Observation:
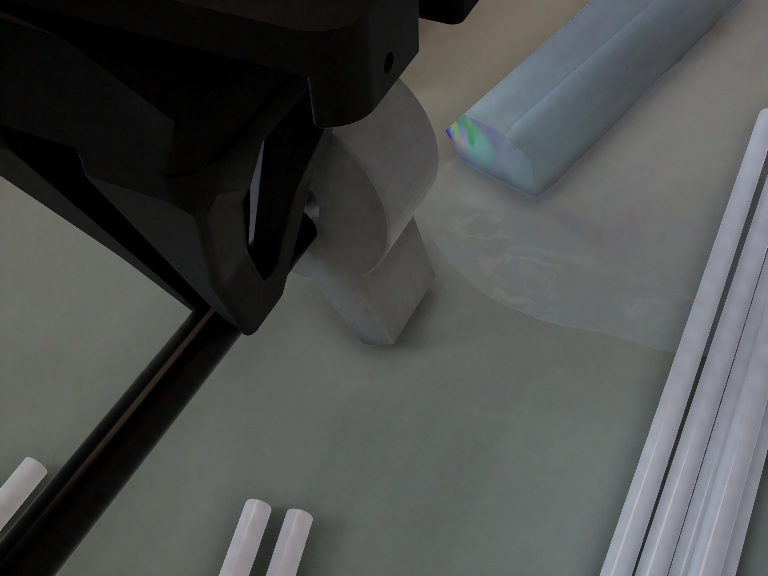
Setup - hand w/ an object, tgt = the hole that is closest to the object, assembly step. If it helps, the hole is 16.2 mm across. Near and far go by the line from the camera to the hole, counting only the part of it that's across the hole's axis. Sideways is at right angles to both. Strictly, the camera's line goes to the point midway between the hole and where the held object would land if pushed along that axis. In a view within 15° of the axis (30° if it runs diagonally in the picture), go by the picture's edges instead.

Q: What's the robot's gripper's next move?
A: Move the object 5.2 mm left and 5.7 mm toward the camera. Then slide it straight in.
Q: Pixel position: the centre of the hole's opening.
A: (288, 198)
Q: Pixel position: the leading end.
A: (296, 224)
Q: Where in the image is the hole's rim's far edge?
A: (275, 215)
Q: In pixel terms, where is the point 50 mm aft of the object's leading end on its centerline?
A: (174, 375)
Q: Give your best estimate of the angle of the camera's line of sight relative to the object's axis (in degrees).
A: 52 deg
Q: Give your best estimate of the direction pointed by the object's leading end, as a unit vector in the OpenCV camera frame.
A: [0.44, -0.66, 0.61]
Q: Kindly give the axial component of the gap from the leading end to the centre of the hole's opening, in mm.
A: 0.3 mm
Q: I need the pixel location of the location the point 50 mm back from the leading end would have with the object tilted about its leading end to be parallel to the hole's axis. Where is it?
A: (174, 377)
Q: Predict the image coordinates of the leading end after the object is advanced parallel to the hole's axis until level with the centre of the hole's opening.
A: (296, 224)
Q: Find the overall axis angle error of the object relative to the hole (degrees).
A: 1 deg
